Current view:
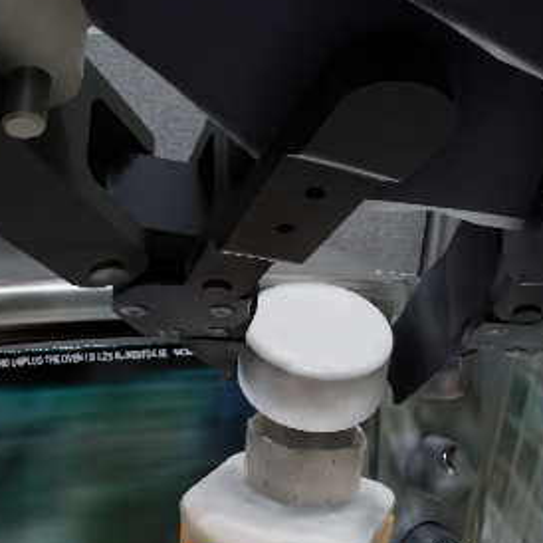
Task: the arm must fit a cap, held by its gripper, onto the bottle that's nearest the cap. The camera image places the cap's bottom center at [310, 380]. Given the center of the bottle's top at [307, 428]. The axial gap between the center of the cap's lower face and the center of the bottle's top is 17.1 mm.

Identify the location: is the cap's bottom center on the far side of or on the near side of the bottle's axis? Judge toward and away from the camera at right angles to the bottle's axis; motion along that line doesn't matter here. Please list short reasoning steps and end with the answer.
Bottom at [310, 380], bottle at [307, 428]
Gap along the axis ≈ 17.1 mm
Pushed straight on, it lands at [303, 435]
Its miss has a component of 7.6 px to the near side
Scale that way ≈ 1.15 px/mm
Offset = 7.6 / 1.15 = 6.6 mm
So: Near side
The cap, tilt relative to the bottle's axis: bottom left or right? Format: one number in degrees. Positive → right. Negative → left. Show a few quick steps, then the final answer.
Bottom at [310, 380]
20 mm back along its center line: [319, 326]
If it were straight, that would be at [317, 312]
The difference has a component of 3.4 px right
At about 3.67 px/mm, that's 3.4 / 3.67 = 0.9 mm
Its upper end leans asin(0.9 / 20) = 3° that way, so its bottom points left
So: -3
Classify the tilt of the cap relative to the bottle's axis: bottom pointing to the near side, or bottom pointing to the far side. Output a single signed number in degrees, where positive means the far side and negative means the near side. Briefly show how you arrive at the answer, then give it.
If it were straight, the cap would be seen about 74° from end-on
It's seen about 48° from end-on
Its upper end leans 74 - 48 = 26° to the near side, so its bottom points to the far side
So: 26
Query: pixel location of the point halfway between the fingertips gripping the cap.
[310, 361]
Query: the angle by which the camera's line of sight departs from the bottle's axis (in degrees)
70
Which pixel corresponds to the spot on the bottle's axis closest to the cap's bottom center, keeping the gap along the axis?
[313, 375]
